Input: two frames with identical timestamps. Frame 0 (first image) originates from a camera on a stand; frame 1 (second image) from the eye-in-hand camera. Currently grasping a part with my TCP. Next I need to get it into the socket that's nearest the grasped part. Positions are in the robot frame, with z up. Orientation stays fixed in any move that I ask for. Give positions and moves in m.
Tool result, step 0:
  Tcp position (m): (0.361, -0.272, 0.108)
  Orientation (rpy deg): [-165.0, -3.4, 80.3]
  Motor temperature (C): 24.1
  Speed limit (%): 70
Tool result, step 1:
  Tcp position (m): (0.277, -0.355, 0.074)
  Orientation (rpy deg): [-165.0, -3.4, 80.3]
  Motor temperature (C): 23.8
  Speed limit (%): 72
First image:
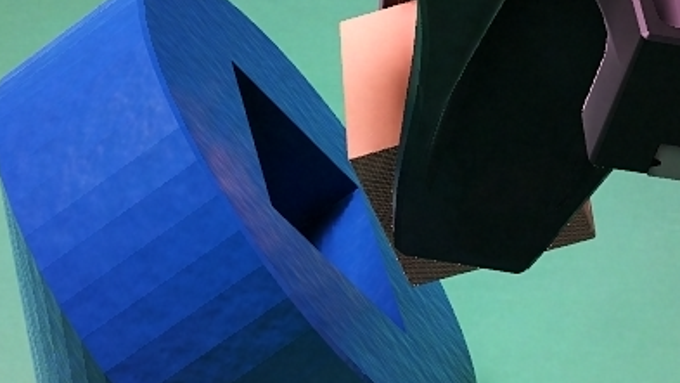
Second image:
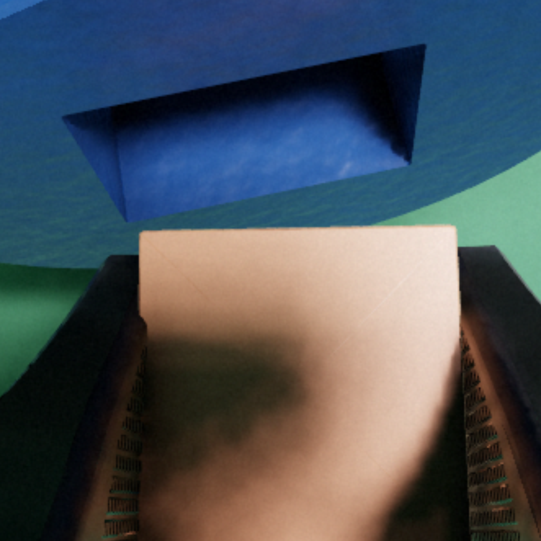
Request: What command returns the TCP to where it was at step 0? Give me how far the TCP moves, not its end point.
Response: (0.084, 0.083, 0.034)
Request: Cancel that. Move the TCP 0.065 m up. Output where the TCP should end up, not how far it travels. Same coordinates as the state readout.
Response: (0.277, -0.355, 0.139)
